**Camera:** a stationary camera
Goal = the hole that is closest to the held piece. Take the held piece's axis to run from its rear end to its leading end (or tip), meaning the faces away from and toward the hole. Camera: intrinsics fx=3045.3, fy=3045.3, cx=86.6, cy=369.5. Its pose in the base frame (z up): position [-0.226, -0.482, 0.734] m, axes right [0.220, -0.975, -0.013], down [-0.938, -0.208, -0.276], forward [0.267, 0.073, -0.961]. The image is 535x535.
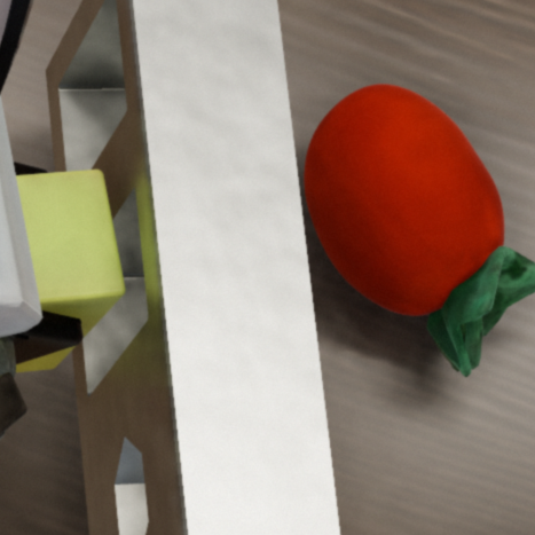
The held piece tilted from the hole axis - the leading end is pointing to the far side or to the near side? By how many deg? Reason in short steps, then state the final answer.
If it were straight, the held piece would be seen about 77° from end-on
It's seen about 72° from end-on
Its rear end leans 77 - 72 = 5° to the near side, so its leading end points to the far side
=> 5° to the far side
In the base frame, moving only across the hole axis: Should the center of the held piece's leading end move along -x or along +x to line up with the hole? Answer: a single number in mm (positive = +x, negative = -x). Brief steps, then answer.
Move toward the bottom of the picture ≈ 5.6 mm, along [-0.93, -0.22, -0.30]
Move to the far side ≈ -7.7 mm, along [0.23, 0.30, -0.92]
x: 5.6 × -0.93 + -7.7 × 0.23 = -7.0 mm
=> -7.0
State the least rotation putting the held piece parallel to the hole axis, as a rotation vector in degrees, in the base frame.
[-3, 0, -5]
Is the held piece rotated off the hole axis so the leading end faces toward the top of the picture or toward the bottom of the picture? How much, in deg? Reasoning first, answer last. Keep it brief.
Leading end at (79, 272)
10 mm back along its center line: (38, 276)
If it were straight, that would be at (37, 272)
The difference has a component of 3.4 px toward the bottom of the picture
At about 4.38 px/mm, that's 3.4 / 4.38 = 0.8 mm
Its rear end leans asin(0.8 / 10) = 5° that way, so its leading end points toward the top of the picture
=> 5° up
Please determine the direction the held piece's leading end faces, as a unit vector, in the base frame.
[0.39, -0.88, -0.28]
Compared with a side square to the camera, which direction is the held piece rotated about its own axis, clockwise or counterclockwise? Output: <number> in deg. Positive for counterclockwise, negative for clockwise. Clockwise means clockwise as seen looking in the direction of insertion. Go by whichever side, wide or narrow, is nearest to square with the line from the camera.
16
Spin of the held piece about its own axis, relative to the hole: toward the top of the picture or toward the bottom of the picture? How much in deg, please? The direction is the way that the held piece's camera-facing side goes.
1° down
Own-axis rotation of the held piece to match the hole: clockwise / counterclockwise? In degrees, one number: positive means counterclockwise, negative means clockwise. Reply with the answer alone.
1
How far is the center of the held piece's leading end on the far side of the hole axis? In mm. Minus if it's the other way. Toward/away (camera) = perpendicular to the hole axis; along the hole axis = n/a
7.7
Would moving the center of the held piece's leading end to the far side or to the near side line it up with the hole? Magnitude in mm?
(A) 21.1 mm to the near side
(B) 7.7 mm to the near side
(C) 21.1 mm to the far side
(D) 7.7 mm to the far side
B
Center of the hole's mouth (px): (110, 295)
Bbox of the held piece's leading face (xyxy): [35, 167, 128, 370]
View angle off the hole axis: 76°
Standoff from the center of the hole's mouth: 5.3 mm
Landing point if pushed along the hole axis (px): (102, 271)
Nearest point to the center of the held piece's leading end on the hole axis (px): (88, 296)
